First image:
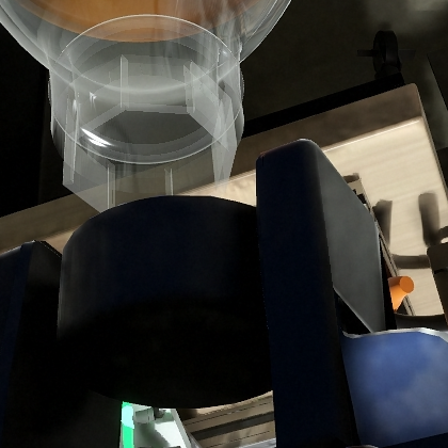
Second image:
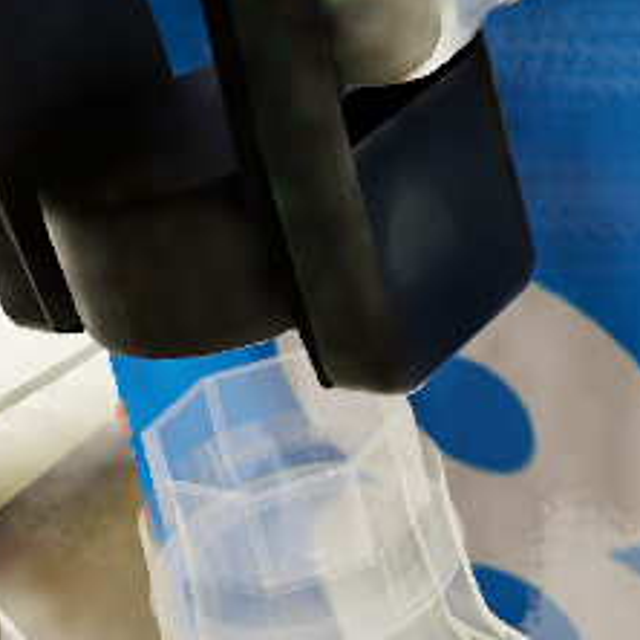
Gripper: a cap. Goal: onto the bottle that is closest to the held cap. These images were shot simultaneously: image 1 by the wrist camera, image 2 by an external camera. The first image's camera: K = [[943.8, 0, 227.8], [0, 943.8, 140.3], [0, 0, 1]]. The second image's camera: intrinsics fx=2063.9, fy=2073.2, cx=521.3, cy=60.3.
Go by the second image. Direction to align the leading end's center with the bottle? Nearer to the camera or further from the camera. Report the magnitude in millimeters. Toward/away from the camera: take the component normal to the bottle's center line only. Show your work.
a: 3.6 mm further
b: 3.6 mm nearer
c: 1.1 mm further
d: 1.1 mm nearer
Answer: The second image: leading end at (256, 261), bottle at (274, 419)
The first image: leading end at (184, 263), bottle at (148, 166)
Let g be the gap along the axis, d the offset away from the second image's camera, and s the offset to the right in the second image
s ≈ 1.5 mm
In the second image it looks 13.1 mm out along the axis: 0.86 g + 0.51 d = 13.1
In the first image it looks 3.9 mm across the axis (right is positive): -0.98 d + 0.22 s = 3.9
Solving: g = 17.4 mm, d = -3.6 mm
=> a
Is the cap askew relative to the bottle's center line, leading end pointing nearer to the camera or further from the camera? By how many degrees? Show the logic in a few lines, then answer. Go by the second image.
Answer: Leading end at (256, 261)
10 mm back along its center line: (218, 156)
If it were straight, that would be at (232, 153)
The difference has a component of 1.9 px further from the camera
At about 4.92 px/mm, that's 1.9 / 4.92 = 0.4 mm
Its rear end leans asin(0.4 / 10) = 2° that way, so its leading end points nearer to the camera
=> Nearer, 2 degrees
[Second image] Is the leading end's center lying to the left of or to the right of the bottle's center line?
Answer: Right
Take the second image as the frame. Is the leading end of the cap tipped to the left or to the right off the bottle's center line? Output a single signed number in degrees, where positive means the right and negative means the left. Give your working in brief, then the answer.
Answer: Leading end at (256, 261)
10 mm back along its center line: (218, 156)
If it were straight, that would be at (232, 153)
The difference has a component of 14.5 px to the left
At about 12.36 px/mm, that's 14.5 / 12.36 = 1.2 mm
Its rear end leans asin(1.2 / 10) = 7° that way, so its leading end points to the right
=> 7
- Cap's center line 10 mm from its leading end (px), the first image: (184, 336)
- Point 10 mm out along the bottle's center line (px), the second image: (252, 321)
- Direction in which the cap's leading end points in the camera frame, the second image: [0.27, 0.89, 0.36]
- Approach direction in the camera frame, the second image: [0.15, 0.91, 0.39]
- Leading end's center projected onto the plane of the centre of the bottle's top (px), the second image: (296, 437)
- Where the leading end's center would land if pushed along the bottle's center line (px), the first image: (176, 161)
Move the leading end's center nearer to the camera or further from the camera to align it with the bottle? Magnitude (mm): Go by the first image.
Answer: Further, 0.6 mm
